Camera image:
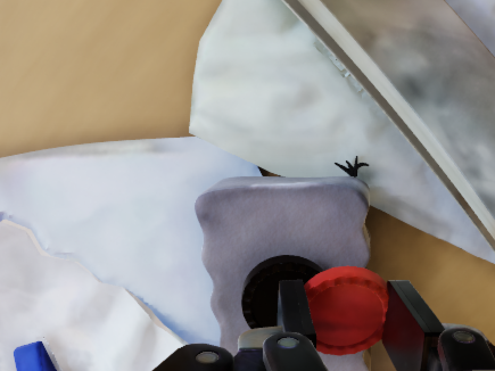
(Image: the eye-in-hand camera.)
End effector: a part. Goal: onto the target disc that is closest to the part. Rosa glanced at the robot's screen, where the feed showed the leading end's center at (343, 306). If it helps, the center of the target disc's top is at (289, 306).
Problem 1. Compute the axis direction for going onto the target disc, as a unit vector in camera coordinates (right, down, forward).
[0.04, -0.39, 0.92]
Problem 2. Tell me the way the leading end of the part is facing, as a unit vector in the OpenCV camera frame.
[-0.06, -0.55, 0.83]
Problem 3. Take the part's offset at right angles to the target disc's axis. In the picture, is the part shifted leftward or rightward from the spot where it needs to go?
It's shifted rightward.
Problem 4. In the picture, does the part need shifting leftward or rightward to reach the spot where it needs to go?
It needs shifting leftward.
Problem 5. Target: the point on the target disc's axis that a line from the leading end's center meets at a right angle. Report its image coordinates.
(288, 314)
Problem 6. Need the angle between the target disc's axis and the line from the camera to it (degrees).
27
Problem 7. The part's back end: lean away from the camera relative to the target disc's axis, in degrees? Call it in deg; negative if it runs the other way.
11
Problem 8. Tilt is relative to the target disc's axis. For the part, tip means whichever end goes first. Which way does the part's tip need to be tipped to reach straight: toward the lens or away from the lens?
Away from the lens, by 11°.
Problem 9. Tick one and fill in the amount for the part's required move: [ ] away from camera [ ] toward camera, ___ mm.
Away from camera, 2.0 mm
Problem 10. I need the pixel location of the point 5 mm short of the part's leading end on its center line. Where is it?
(346, 316)
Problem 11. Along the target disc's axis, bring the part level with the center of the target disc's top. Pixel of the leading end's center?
(342, 299)
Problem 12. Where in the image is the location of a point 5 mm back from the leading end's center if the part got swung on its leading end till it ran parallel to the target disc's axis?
(344, 313)
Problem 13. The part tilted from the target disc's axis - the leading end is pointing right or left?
Left
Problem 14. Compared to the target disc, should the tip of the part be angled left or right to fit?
Right.
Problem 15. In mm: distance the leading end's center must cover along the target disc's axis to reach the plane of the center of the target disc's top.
5.2 mm
